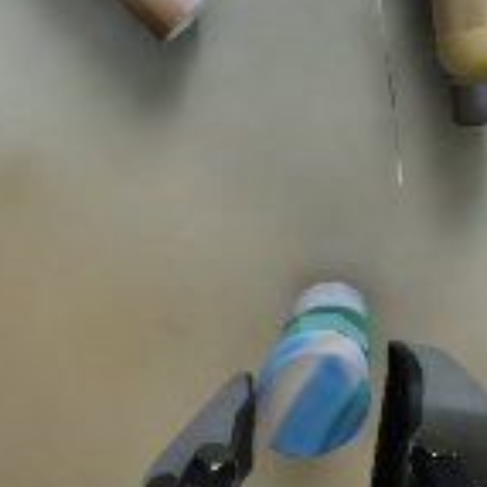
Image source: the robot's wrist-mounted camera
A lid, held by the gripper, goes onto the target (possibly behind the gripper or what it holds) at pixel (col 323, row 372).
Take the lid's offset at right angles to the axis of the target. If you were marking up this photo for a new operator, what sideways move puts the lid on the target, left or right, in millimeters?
Right, 3.3 mm

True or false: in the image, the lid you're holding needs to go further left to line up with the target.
False

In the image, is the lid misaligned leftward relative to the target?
Yes
